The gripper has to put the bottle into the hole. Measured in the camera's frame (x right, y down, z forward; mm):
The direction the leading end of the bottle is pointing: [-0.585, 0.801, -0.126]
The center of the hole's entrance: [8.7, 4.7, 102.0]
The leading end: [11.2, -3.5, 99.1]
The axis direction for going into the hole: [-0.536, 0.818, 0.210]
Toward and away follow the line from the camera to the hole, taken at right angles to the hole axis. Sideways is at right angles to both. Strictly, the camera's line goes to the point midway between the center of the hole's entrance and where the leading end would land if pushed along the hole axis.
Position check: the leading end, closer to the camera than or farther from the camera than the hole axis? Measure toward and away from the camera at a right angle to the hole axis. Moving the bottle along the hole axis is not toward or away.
closer
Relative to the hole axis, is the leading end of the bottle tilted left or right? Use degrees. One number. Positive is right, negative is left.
-1.3
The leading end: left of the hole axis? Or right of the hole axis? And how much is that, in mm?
left, 2 mm
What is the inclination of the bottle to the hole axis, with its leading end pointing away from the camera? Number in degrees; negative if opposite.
-19.6
